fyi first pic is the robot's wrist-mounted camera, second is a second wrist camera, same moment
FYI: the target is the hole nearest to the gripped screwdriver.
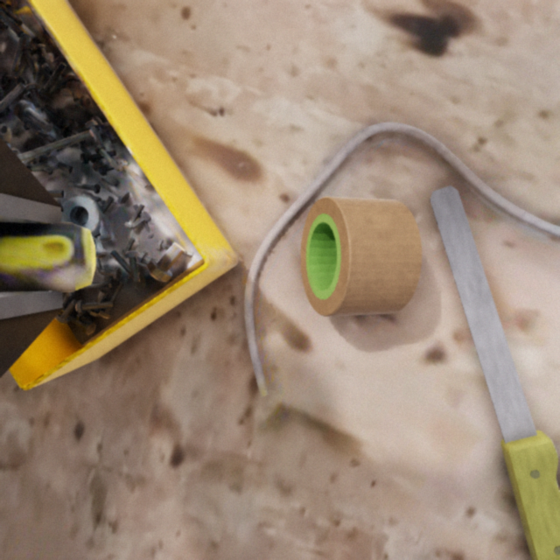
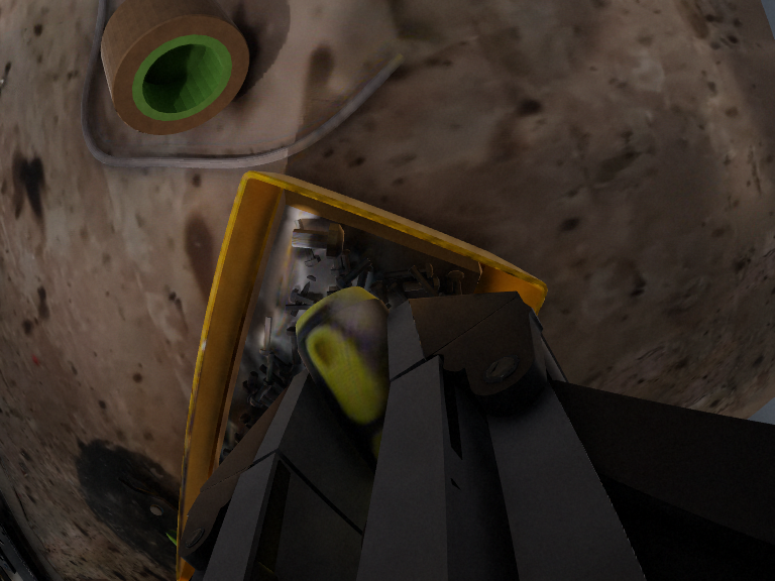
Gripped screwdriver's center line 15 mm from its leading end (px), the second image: (358, 356)
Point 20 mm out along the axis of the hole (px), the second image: (202, 118)
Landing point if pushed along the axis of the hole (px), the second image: (207, 100)
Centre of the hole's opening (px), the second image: (183, 80)
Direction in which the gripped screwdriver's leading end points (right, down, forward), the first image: [0.91, -0.02, 0.41]
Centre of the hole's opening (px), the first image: (321, 256)
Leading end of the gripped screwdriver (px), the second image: (327, 304)
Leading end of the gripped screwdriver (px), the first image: (95, 257)
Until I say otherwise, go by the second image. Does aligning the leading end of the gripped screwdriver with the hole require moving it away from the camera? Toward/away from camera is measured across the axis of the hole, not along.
No
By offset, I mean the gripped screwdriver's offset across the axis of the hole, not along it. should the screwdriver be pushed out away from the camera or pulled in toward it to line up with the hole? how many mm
pulled in toward the camera, 13.3 mm
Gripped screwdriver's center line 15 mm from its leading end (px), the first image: (47, 257)
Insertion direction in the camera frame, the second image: [-0.55, -0.82, 0.18]
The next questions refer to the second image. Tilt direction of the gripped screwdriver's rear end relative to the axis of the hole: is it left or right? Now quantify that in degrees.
Left, 1°
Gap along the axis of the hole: 80.4 mm
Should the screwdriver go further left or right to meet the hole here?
left
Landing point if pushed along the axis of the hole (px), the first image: (308, 257)
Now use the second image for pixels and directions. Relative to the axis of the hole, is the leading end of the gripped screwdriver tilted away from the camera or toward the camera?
Away
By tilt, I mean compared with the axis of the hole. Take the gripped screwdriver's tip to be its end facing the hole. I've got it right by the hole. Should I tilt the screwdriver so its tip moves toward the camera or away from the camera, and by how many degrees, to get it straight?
Tip toward the camera, 5°
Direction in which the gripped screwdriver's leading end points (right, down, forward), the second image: [-0.53, -0.80, 0.28]
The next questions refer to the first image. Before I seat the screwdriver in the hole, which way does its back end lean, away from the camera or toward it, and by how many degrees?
Toward the camera, by 5 degrees.
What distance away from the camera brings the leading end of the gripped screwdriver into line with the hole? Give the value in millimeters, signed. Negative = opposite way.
-13.9
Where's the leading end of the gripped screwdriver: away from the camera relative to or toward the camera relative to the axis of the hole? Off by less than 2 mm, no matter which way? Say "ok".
Away
